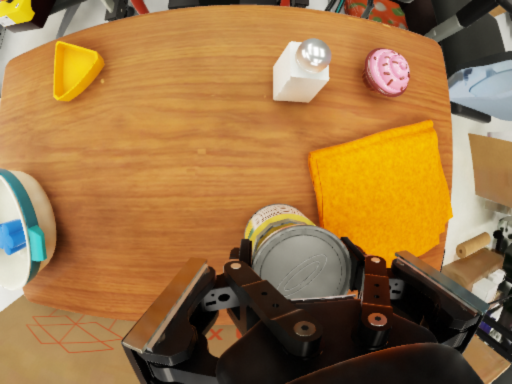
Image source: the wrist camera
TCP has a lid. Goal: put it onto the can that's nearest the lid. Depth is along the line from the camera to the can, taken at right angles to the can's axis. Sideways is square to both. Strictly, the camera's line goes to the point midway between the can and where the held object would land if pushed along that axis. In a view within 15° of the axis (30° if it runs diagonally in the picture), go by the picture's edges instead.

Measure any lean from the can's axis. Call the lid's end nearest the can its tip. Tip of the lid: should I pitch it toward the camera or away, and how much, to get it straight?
Toward, 11.5°
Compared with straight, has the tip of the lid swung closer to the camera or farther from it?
farther
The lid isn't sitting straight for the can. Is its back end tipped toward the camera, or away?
Toward
